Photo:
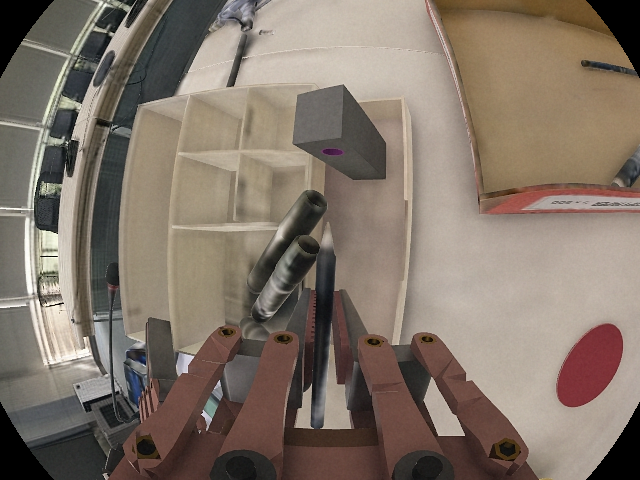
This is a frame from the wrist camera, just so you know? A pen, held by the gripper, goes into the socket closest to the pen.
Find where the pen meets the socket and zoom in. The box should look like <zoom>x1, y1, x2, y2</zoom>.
<zoom>220, 100, 440, 320</zoom>
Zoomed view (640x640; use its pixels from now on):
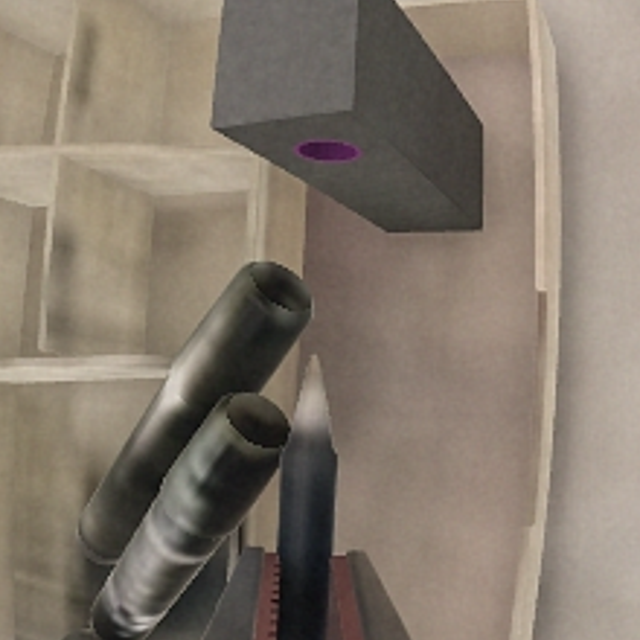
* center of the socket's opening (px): (327,151)
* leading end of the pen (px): (314,354)
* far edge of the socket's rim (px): (327,160)
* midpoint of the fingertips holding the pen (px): (303,603)
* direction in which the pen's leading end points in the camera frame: [0.05, -1.00, -0.06]
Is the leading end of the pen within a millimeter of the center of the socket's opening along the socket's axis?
no
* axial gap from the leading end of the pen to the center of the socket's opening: 40.2 mm
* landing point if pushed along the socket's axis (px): (326,146)
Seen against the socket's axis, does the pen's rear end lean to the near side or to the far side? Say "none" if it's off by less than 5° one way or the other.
none
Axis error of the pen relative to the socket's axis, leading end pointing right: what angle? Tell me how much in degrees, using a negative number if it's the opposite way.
-1
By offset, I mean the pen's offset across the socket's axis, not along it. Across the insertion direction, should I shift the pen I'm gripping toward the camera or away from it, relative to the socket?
I should shift it away from the camera.
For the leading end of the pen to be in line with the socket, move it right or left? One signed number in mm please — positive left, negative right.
-0.2
